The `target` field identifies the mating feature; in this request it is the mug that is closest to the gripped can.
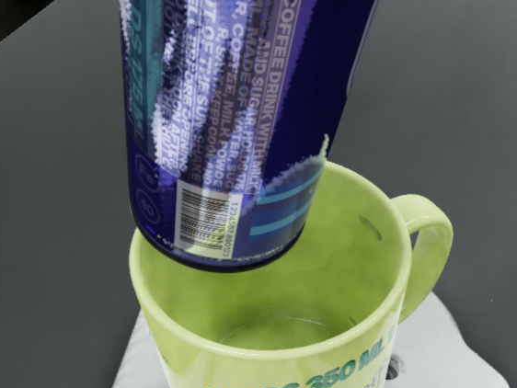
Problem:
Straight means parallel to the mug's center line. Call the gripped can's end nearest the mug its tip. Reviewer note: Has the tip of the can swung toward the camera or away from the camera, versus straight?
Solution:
The tip has swung 8° away from the camera.
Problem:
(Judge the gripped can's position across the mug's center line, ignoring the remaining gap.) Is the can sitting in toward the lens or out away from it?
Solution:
out
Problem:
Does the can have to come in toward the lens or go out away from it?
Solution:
in
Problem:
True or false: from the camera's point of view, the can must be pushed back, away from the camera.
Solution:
False
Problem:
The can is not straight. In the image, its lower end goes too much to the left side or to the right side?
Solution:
left
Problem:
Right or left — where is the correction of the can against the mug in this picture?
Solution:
Right
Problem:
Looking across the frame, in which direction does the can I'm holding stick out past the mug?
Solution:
To the left.
